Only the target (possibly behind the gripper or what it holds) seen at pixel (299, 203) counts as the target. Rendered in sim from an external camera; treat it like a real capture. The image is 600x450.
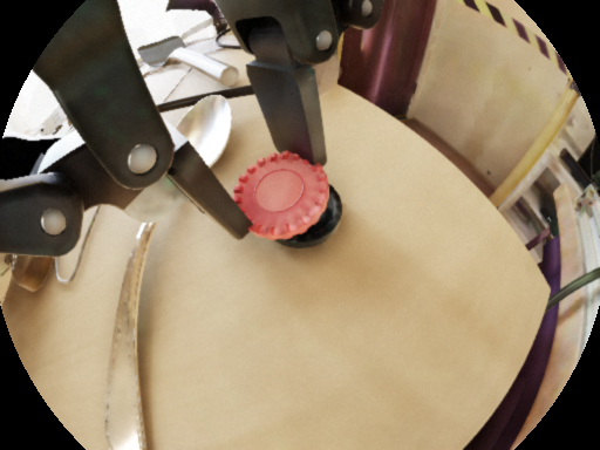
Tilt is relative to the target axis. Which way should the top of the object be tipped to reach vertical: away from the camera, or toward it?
away
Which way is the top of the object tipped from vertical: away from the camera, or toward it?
toward
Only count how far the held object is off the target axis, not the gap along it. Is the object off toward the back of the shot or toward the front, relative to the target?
Toward the front
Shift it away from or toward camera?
Away
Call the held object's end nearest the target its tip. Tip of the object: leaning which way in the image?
Right
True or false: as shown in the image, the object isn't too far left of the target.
False
